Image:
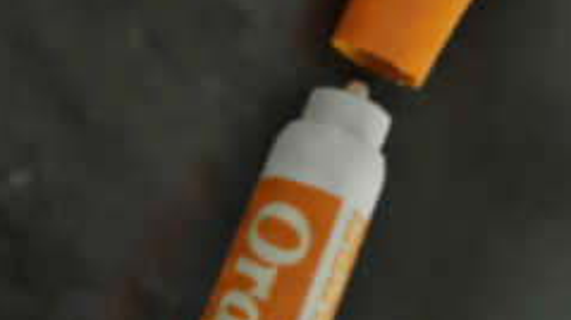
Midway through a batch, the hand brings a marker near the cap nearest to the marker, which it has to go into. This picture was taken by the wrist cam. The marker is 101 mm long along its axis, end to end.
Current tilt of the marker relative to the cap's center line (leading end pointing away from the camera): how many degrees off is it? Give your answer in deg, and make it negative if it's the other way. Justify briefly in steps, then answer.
If it were straight, the marker would be seen about 82° from end-on
It's seen about 69° from end-on
Its back end leans 82 - 69 = 13° toward the camera, so its leading end points away from the camera
So: +13
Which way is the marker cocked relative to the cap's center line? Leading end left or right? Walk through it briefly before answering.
Leading end at [360, 83]
30 mm back along its center line: [288, 268]
If it were straight, that would be at [267, 264]
The difference has a component of 20.0 px right
At about 6.96 px/mm, that's 20.0 / 6.96 = 2.9 mm
Its back end leans asin(2.9 / 30) = 6° that way, so its leading end points left
So: Left
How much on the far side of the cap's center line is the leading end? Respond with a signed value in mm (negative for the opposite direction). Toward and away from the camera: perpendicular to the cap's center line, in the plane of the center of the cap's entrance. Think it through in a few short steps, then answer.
Leading end at [360, 83], cap at [375, 63]
Gap along the axis ≈ 3.8 mm
Pushed straight in, it lands at [371, 60]
Its miss has a component of 0.6 px toward the camera
Scale that way ≈ 1.1 px/mm
Offset = 0.6 / 1.1 = 0.5 mm
So: -0.5
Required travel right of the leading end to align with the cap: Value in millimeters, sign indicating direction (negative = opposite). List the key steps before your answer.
Leading end at [360, 83], cap at [375, 63]
Gap along the axis ≈ 3.8 mm
Pushed straight in, it lands at [371, 60]
Its miss has a component of 4.9 px left
Scale that way ≈ 6.7 px/mm
Offset = 4.9 / 6.7 = 0.7 mm
So: +0.7
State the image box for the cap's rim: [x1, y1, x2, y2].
[335, 42, 416, 85]
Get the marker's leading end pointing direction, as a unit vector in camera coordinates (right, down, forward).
[0.34, -0.89, 0.31]
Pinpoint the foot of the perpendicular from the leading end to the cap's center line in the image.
[364, 86]
